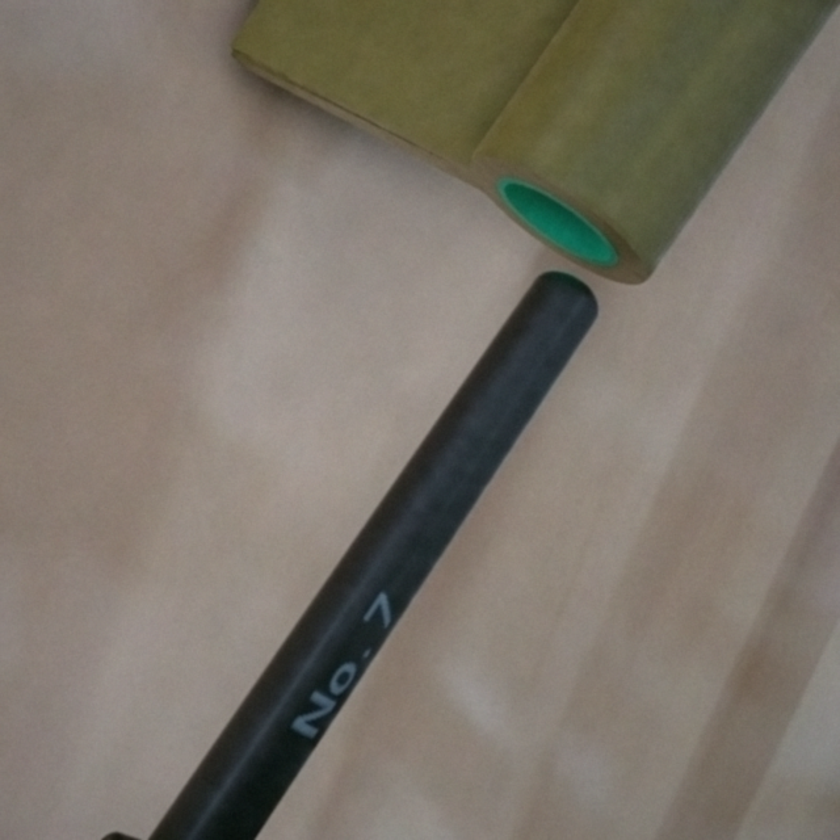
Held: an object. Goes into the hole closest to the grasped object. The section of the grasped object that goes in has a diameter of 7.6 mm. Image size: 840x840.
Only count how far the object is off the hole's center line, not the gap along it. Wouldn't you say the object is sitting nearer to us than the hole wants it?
No
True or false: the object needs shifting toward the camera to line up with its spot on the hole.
True
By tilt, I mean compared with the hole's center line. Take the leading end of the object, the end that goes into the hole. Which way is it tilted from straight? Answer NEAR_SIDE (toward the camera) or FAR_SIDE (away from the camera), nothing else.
FAR_SIDE
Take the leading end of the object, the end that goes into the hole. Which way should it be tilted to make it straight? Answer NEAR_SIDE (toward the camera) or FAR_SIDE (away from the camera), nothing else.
NEAR_SIDE
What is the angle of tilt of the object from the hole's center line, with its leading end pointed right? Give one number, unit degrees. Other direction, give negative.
-1
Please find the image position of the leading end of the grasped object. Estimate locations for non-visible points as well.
[577, 281]
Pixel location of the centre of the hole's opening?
[556, 223]
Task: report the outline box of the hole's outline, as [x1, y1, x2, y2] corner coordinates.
[504, 183, 610, 260]
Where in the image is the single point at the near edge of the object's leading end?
[585, 271]
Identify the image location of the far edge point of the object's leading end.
[569, 291]
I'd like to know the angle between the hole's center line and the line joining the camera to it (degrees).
75
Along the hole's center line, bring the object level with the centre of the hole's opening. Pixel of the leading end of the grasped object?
[596, 254]
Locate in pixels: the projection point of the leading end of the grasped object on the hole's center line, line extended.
[537, 250]
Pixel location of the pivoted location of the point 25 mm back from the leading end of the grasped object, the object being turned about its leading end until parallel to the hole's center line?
[429, 495]
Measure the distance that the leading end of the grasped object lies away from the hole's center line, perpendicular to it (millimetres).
5.0
